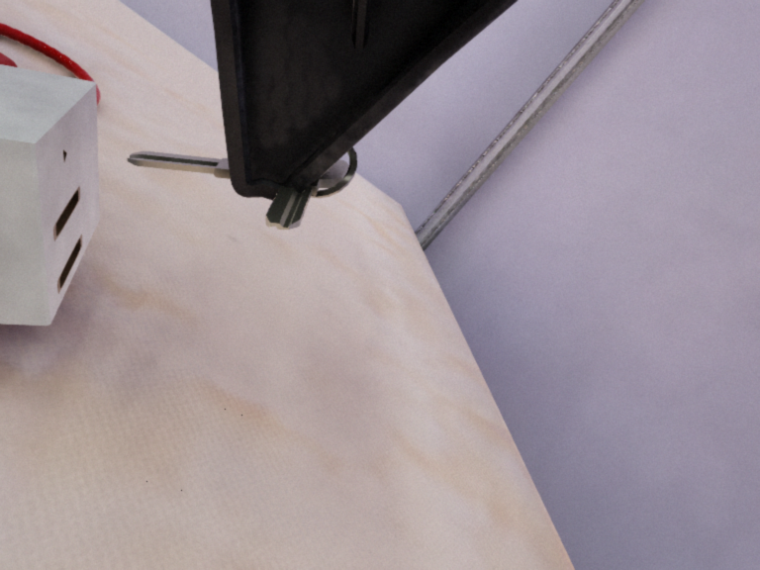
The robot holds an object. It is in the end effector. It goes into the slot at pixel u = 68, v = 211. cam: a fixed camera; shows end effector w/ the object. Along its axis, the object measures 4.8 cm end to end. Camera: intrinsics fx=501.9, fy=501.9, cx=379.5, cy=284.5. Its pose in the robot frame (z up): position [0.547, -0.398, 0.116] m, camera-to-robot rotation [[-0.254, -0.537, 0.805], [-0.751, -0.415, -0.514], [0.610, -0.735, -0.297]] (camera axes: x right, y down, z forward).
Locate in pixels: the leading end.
[129, 157]
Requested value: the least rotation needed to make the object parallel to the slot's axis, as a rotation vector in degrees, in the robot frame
[7, 5, 11]
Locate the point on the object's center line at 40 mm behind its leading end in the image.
[320, 178]
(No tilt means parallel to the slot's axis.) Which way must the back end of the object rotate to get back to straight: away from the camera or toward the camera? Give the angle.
Away from the camera, 13°
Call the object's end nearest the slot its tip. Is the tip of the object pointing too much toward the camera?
No
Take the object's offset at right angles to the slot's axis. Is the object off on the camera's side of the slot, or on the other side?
the other side
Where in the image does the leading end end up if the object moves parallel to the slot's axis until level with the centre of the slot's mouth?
[74, 149]
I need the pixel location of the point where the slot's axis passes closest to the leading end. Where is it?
[124, 217]
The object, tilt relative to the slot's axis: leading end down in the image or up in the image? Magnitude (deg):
down, 2°
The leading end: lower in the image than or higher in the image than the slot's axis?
higher
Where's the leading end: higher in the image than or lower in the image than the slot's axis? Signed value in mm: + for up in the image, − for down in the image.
+12.5
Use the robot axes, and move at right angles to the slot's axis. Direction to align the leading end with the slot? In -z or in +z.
-z
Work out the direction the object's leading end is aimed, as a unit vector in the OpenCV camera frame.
[-0.99, -0.08, -0.12]
